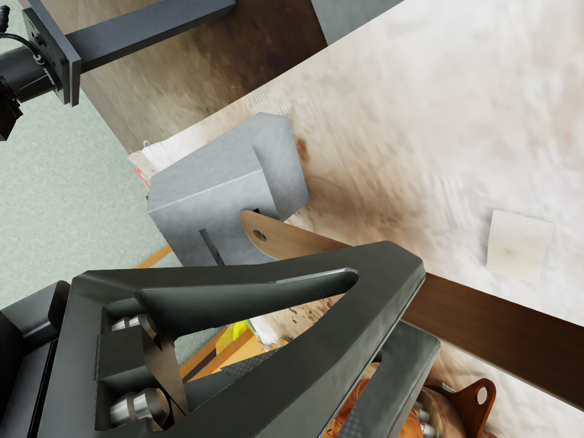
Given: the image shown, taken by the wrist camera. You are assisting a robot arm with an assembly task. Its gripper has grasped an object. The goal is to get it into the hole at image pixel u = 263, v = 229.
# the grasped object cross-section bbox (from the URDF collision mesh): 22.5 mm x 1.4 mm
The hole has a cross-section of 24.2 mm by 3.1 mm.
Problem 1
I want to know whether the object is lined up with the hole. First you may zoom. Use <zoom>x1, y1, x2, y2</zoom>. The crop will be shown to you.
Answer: <zoom>150, 130, 360, 340</zoom>
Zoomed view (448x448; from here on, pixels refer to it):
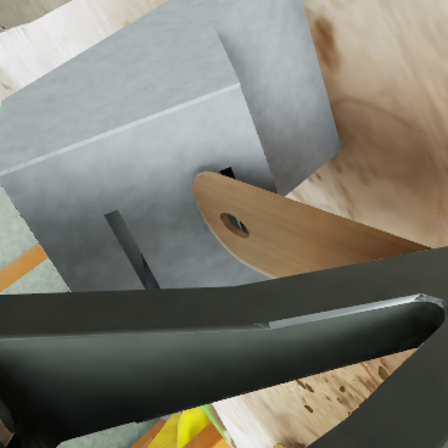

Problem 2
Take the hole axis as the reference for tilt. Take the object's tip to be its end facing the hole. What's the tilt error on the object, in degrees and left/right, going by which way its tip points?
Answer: 27° left

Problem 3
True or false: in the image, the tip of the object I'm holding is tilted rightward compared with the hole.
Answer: False

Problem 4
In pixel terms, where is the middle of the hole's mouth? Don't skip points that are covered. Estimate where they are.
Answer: [241, 212]

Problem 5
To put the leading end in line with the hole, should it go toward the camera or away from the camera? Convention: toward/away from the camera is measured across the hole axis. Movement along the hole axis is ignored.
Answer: Away

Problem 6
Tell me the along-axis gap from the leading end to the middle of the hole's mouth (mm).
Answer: 2 mm

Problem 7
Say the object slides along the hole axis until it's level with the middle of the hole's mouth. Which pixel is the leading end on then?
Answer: [199, 201]

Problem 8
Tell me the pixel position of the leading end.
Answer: [201, 208]

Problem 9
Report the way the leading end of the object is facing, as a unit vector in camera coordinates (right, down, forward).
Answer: [-0.63, -0.21, 0.75]

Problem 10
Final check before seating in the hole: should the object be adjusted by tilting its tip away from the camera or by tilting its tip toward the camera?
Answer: It should be adjusted by tilting its tip 12° toward the camera.

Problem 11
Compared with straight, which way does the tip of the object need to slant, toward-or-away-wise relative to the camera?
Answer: Toward the camera

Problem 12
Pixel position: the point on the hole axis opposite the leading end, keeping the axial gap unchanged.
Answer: [243, 218]
